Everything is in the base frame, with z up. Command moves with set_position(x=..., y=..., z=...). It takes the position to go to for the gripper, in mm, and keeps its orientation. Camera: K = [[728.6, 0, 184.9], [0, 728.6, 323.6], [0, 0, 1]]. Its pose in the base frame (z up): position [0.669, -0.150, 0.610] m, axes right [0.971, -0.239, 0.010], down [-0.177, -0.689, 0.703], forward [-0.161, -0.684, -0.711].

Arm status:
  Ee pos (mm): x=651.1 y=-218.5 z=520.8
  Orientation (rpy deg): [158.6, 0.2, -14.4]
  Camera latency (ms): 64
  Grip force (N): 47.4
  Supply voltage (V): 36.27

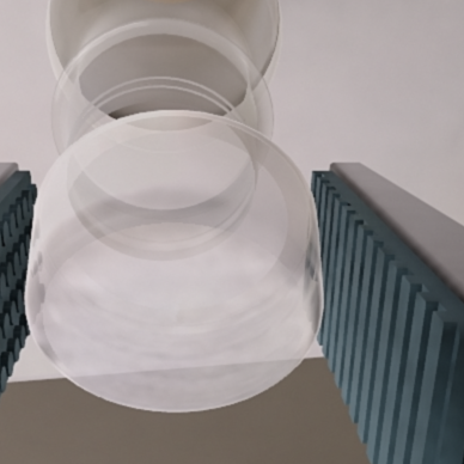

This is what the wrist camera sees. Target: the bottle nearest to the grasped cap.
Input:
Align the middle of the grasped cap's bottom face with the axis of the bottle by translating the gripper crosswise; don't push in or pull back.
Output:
set_position(x=648.0, y=-220.7, z=520.8)

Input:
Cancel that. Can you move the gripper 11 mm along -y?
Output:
set_position(x=651.1, y=-229.5, z=520.8)
